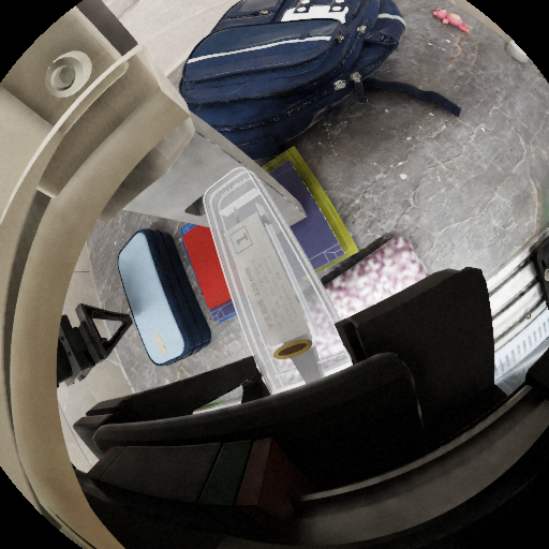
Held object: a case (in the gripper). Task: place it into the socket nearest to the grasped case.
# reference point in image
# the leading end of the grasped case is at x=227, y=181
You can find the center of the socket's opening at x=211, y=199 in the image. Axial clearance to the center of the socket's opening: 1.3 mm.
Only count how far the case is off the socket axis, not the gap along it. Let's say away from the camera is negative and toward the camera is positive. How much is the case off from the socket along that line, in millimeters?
+12.5 mm

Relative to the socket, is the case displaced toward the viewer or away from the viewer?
Toward the viewer

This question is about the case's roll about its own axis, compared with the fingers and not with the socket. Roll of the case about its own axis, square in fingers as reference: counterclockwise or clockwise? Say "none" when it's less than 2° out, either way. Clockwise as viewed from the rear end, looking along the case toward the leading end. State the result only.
counterclockwise

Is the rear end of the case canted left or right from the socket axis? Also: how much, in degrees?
1° left

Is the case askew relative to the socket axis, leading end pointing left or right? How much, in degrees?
1° right

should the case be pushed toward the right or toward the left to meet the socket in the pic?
toward the left

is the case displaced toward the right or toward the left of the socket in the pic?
toward the right

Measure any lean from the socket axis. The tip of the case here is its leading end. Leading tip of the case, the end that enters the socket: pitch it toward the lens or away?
Toward the lens

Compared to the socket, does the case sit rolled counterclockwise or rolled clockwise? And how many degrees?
0°

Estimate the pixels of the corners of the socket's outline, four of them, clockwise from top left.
x=182, y=211, x=224, y=178, x=240, y=187, x=201, y=217

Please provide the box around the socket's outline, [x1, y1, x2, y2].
[182, 178, 240, 217]

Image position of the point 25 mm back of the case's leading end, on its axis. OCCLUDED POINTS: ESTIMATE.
x=243, y=218

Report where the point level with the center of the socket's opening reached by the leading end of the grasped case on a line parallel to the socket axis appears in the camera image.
x=227, y=180
